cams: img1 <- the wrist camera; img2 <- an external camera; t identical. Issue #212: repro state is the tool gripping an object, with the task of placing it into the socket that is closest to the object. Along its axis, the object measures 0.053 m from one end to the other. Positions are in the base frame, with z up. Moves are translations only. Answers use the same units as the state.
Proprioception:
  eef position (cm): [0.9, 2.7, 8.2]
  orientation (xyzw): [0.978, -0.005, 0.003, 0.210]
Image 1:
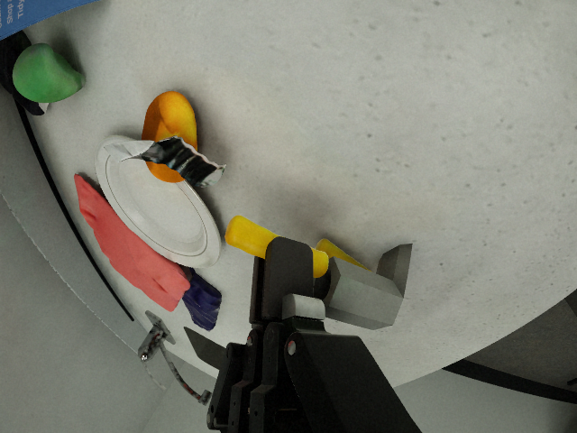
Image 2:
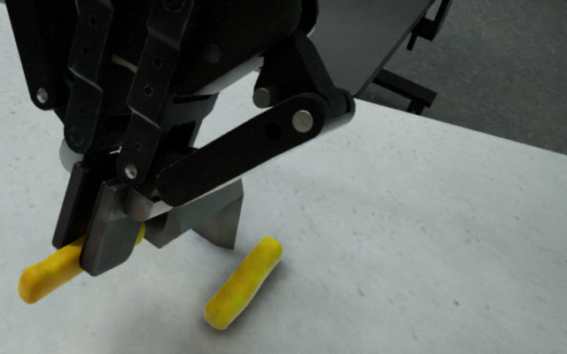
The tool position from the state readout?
[0.9, 2.7, 8.2]
